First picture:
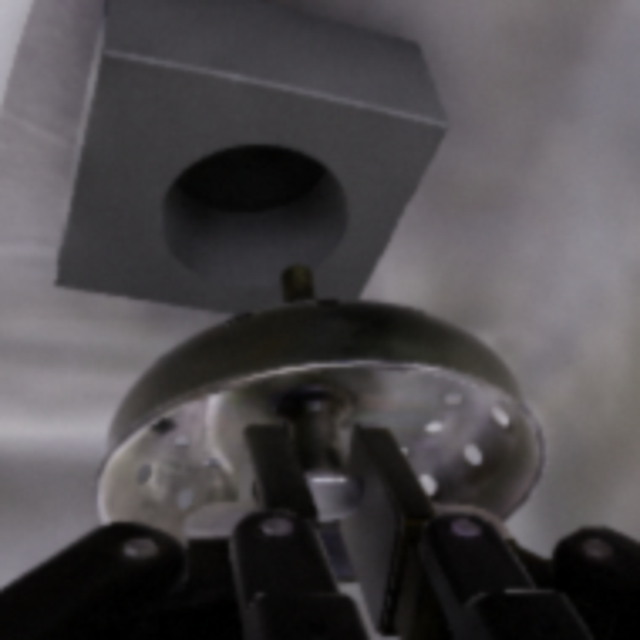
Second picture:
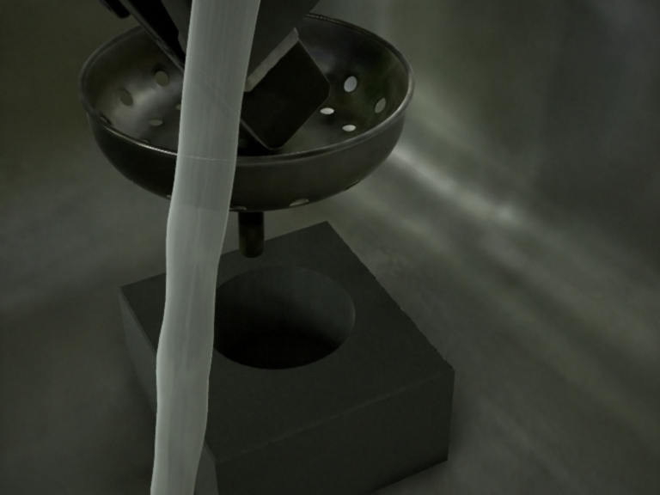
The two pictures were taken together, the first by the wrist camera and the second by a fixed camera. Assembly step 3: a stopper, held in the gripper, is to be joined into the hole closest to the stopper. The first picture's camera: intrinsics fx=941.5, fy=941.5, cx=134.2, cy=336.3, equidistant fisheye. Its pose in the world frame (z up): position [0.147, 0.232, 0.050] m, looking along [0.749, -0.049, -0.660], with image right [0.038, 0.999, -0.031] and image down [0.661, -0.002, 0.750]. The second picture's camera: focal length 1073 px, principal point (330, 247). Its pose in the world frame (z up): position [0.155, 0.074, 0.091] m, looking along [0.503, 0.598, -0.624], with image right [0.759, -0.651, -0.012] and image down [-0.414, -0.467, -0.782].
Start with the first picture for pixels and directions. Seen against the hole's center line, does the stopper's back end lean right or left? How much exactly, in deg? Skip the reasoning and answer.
0°
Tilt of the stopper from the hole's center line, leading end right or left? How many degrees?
0°
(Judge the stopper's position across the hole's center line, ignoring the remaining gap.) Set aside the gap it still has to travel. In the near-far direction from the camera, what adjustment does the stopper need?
Move it farther from the camera.
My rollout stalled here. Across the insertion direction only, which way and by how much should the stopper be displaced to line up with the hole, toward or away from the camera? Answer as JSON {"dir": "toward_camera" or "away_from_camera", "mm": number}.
{"dir": "away_from_camera", "mm": 1}
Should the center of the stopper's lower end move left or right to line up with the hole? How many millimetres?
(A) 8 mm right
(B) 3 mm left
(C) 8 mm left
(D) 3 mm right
C
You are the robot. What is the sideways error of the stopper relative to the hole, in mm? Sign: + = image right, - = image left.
+8 mm
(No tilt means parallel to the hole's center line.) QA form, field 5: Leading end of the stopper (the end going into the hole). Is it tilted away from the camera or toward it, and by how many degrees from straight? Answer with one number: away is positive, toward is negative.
-4°
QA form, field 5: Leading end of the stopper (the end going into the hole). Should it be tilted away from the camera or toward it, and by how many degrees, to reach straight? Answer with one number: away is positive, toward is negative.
4°
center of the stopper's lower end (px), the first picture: (296, 272)
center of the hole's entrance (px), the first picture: (254, 220)
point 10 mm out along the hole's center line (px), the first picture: (257, 251)
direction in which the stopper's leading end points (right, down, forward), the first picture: [0.01, -0.79, 0.61]
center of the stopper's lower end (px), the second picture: (251, 252)
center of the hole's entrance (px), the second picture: (278, 314)
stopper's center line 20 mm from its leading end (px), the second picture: (250, 188)
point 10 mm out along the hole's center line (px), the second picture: (276, 286)
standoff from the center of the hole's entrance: 18 mm
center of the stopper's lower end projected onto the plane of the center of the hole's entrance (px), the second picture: (255, 304)
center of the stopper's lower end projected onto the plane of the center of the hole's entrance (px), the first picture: (288, 213)
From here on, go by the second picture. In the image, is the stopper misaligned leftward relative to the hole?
Yes
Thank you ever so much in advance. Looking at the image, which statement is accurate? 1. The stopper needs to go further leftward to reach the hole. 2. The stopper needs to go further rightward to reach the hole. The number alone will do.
2
